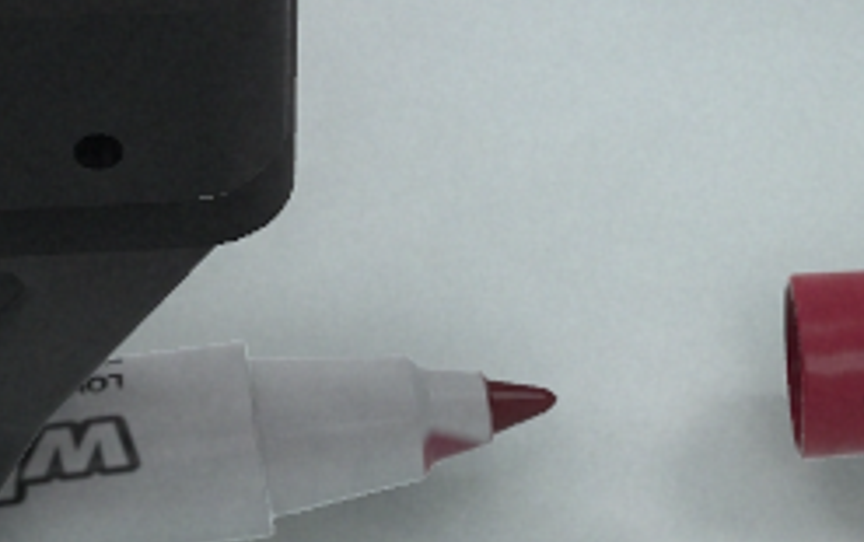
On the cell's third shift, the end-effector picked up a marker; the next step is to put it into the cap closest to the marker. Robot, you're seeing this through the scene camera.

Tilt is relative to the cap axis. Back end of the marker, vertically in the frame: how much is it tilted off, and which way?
4°, down
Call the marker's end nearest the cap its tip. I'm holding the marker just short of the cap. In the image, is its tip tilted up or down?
Up
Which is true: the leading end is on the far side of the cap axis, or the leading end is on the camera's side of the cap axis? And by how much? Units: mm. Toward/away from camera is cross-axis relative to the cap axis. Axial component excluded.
Can't tell exactly from this view: probably between 9 mm to the camera's side and 6 mm to the far side. A closer look or another angle would help.
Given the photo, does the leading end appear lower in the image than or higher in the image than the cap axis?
Lower
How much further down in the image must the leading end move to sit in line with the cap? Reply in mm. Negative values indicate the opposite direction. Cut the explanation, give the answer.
-1
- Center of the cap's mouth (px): [793, 367]
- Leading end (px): [559, 397]
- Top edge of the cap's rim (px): [788, 284]
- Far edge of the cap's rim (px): [786, 367]
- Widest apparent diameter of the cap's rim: 163 px
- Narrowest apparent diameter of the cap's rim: 14 px
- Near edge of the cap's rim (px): [800, 366]
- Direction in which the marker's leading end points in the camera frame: [0.98, -0.14, 0.14]
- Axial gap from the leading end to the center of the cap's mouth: 20 mm
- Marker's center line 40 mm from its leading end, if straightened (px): [77, 428]
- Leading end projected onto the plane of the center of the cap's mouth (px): [793, 383]
